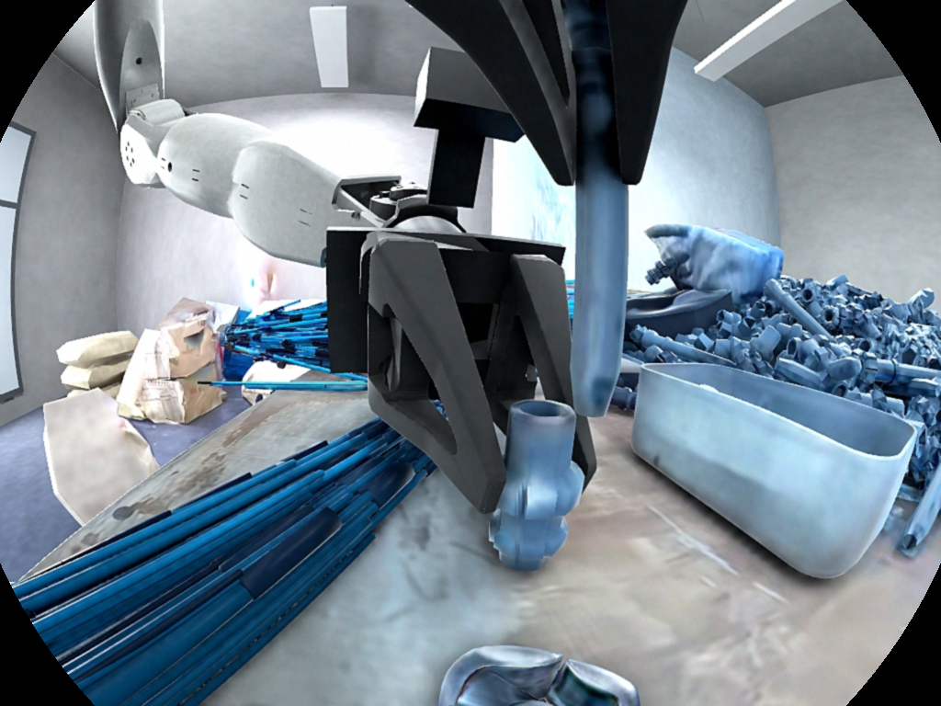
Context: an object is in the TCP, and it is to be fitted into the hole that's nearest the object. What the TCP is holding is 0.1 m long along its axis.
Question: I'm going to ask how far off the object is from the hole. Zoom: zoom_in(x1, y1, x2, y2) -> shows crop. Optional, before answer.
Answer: zoom_in(470, 220, 730, 480)
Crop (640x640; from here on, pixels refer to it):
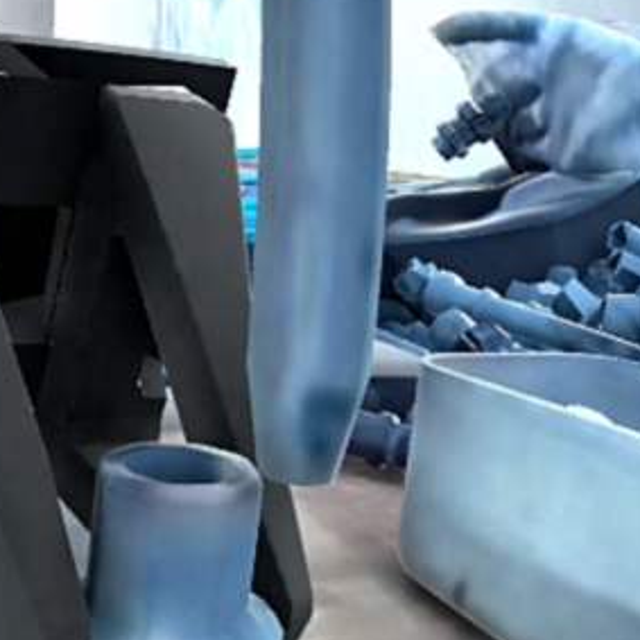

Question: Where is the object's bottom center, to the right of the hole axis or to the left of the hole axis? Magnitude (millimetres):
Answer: 10.3 mm right

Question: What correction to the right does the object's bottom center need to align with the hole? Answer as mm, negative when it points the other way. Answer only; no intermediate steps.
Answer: -10.3

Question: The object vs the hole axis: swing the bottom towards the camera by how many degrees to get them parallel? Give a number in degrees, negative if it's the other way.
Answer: 1

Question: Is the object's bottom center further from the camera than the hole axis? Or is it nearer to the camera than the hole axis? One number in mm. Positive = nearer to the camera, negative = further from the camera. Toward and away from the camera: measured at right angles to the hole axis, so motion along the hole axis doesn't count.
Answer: 3.2

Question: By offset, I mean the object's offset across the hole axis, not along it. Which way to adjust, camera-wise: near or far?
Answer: Far.

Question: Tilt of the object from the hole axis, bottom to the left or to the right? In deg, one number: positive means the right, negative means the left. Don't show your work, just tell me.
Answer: 0
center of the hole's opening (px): (179, 465)
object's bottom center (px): (297, 472)
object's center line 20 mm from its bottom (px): (319, 234)
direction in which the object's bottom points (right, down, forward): [-0.03, 0.98, 0.18]
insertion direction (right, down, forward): [-0.03, 0.99, 0.16]
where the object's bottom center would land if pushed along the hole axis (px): (295, 487)
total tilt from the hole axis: 1°
